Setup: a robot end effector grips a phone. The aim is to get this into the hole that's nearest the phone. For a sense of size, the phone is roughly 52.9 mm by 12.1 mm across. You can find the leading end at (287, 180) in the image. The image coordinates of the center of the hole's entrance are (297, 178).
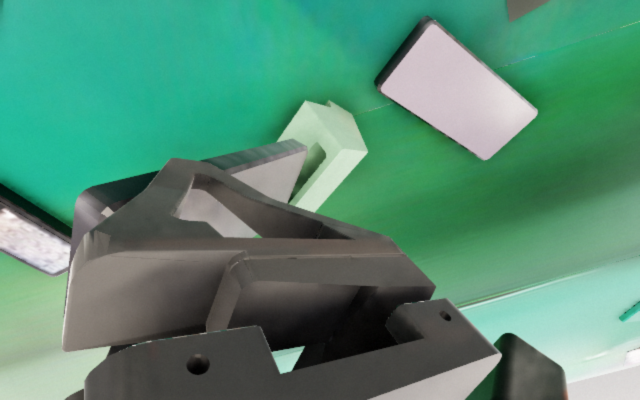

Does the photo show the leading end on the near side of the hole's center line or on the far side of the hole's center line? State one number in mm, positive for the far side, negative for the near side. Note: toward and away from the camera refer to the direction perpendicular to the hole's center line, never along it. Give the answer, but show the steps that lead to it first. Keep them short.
Leading end at (287, 180), hole at (297, 178)
Gap along the axis ≈ 12.7 mm
Pushed straight in, it lands at (301, 181)
Its miss has a component of 3.9 px to the near side
Scale that way ≈ 1.18 px/mm
Offset = 3.9 / 1.18 = 3.3 mm
So: -3.3
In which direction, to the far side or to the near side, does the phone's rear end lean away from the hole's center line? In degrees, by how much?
14° to the near side
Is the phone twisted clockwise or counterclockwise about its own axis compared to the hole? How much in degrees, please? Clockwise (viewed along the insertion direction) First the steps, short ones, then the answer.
Across its leading end, its midline runs from (279, 176) to (295, 185)
Matched to the hole, that would run from (280, 174) to (294, 187)
So it's rolled about 16° counterclockwise
So: 16° counterclockwise
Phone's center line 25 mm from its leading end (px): (265, 191)
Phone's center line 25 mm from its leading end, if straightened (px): (255, 180)
